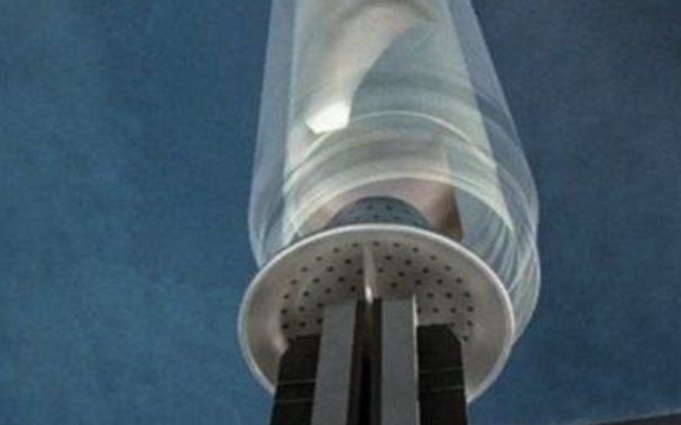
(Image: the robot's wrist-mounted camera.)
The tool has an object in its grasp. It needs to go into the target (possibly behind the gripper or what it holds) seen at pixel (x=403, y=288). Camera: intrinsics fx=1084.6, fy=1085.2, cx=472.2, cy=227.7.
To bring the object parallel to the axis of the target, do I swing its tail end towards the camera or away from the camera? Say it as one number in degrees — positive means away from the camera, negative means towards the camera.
-5

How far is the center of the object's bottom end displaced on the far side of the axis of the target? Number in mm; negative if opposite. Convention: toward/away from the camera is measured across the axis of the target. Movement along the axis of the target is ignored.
-13.3

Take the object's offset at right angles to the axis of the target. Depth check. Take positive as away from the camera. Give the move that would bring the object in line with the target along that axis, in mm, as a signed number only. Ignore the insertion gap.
+13.3

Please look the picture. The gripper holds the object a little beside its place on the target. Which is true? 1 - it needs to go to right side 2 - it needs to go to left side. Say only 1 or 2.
1

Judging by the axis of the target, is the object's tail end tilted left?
Yes

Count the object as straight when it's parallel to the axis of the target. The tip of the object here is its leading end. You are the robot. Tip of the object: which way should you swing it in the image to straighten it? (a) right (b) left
b
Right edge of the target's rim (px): (525, 275)
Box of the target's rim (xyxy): [277, 179, 525, 386]
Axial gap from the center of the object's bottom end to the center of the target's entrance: 2.6 mm
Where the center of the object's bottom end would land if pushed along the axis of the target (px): (378, 232)
